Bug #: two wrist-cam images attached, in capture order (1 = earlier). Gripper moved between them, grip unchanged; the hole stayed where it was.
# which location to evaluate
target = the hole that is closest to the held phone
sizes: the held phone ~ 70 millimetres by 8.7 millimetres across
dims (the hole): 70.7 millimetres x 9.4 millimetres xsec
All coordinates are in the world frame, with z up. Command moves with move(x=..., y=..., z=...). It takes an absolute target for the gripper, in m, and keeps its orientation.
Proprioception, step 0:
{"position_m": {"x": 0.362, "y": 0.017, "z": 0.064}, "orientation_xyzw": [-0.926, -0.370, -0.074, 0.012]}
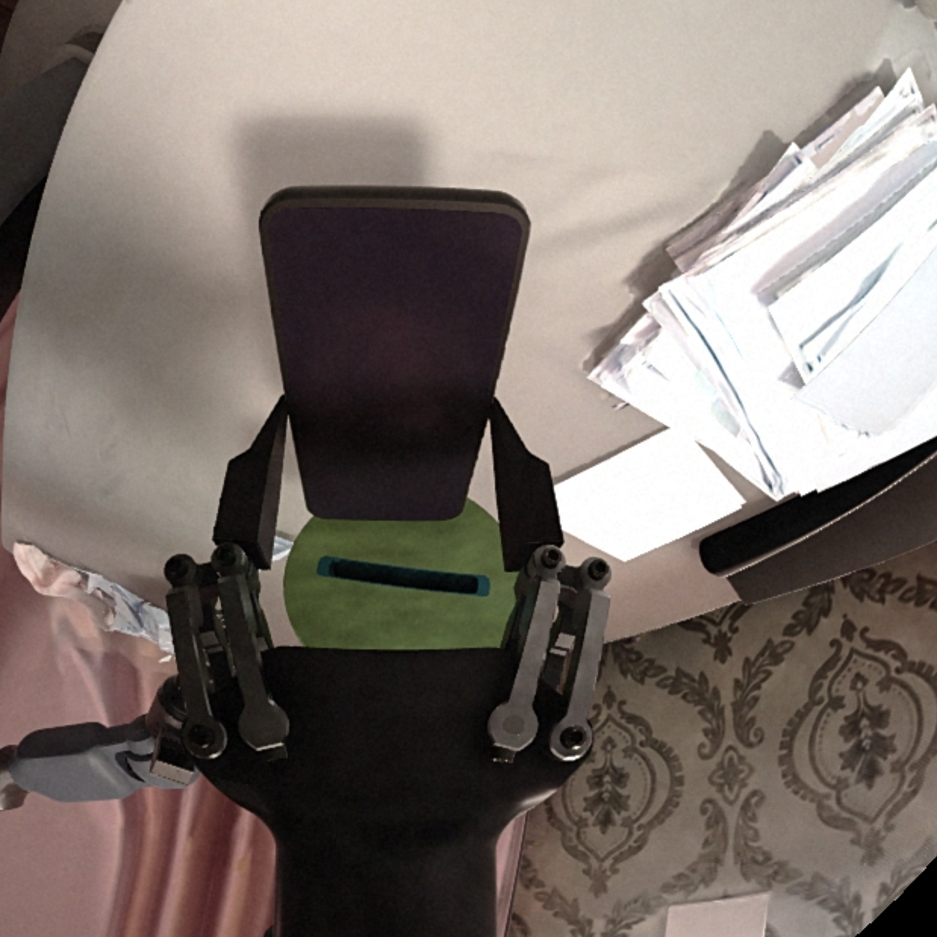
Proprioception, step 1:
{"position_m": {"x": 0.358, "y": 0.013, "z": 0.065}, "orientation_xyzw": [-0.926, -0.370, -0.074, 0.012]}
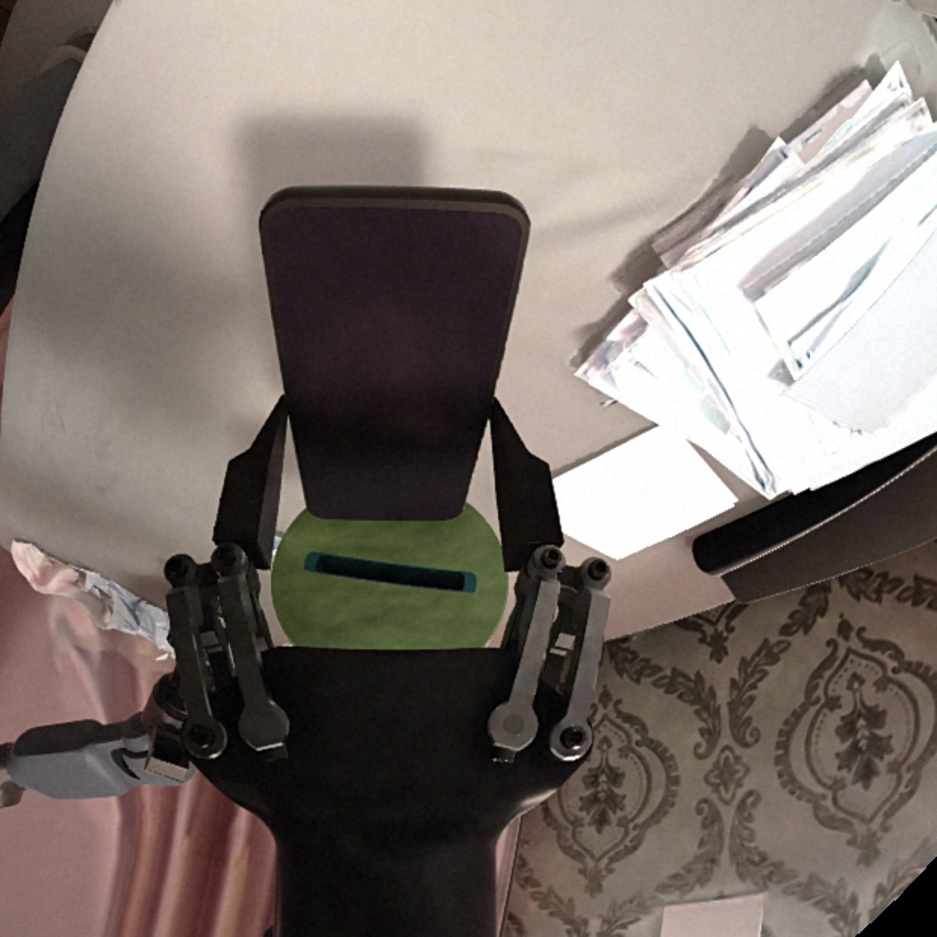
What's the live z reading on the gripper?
0.065 m
